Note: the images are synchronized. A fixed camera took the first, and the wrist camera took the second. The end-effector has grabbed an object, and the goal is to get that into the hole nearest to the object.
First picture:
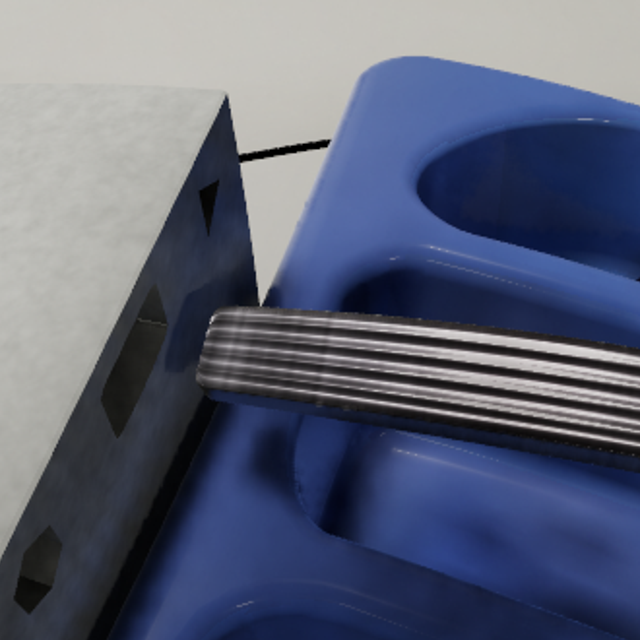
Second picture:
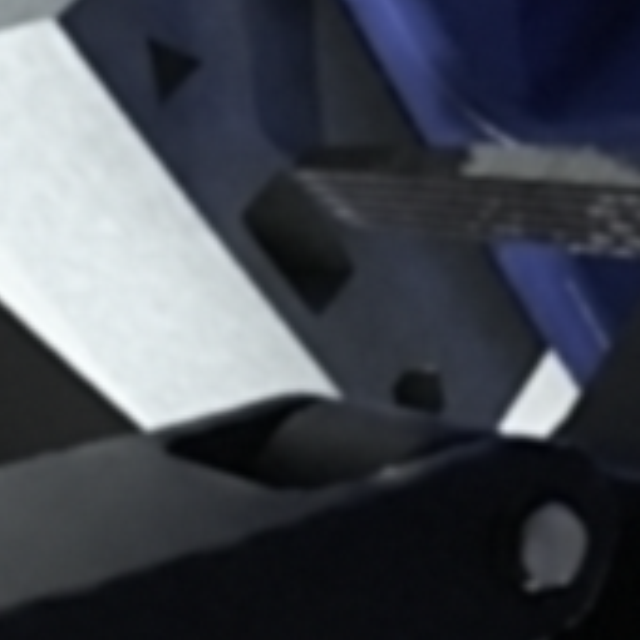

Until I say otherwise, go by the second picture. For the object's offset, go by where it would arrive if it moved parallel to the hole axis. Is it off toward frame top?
Yes
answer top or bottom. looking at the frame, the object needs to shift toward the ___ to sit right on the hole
bottom
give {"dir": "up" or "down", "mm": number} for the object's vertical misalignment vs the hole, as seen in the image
{"dir": "up", "mm": 7.0}
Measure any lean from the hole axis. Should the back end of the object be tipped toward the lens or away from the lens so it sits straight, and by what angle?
Away from the lens, 8°
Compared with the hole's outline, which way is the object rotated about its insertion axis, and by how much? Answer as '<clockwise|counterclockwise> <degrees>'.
counterclockwise 10
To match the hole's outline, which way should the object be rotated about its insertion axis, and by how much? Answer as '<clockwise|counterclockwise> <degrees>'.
clockwise 10
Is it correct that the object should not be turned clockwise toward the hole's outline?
No
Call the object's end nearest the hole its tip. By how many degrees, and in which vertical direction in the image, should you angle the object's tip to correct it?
6° down
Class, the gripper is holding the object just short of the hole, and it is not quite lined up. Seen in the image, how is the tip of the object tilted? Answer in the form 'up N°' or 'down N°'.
up 6°
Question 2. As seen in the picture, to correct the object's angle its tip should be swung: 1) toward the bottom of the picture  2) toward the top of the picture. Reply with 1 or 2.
1
